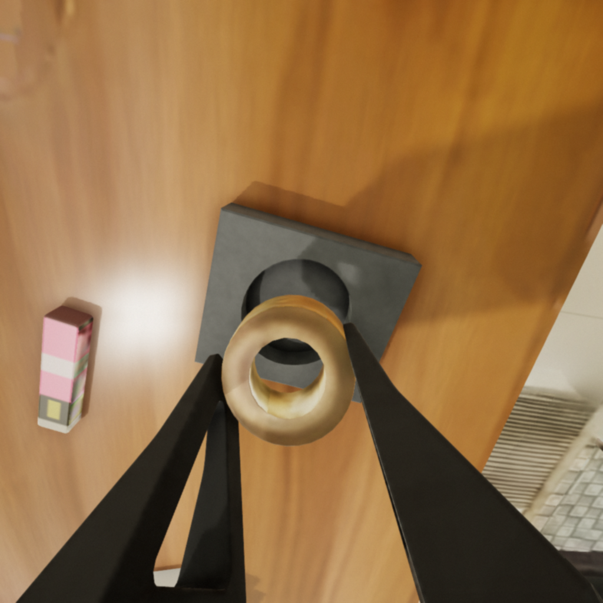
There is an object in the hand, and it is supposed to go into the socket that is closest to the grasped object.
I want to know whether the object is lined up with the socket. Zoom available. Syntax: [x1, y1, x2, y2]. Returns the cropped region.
[140, 240, 390, 490]
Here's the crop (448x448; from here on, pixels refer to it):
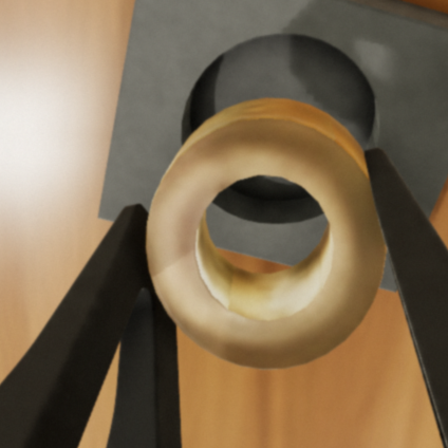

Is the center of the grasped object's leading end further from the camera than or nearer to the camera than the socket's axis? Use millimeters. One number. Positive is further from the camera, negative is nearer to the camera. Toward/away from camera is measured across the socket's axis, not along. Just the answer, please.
2.7

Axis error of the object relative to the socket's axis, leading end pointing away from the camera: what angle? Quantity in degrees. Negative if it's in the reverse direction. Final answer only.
11

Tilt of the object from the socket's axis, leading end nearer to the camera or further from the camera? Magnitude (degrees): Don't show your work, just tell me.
Further, 11°

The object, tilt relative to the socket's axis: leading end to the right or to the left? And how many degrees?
Right, 4°

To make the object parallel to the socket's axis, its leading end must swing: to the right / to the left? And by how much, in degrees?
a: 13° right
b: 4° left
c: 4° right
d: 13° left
b
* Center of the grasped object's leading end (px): (266,212)
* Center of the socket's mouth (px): (278,135)
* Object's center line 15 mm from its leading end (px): (256,244)
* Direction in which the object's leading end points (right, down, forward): [0.08, -0.20, 0.98]
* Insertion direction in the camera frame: [0.04, -0.40, 0.92]
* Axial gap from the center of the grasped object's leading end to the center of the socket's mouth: 29.4 mm
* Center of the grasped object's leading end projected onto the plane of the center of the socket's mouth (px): (275,145)
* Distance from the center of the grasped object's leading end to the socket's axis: 2.7 mm
